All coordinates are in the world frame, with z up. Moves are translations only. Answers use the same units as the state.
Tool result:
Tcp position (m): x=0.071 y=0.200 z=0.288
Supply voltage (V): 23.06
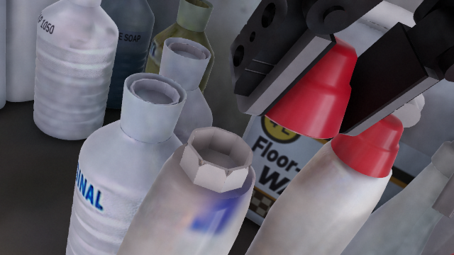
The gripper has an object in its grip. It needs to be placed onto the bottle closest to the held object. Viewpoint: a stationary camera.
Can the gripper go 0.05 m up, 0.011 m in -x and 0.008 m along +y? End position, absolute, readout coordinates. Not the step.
x=0.060 y=0.208 z=0.338

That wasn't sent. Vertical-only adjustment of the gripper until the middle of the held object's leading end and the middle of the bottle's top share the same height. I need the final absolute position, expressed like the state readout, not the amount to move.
x=0.071 y=0.200 z=0.260
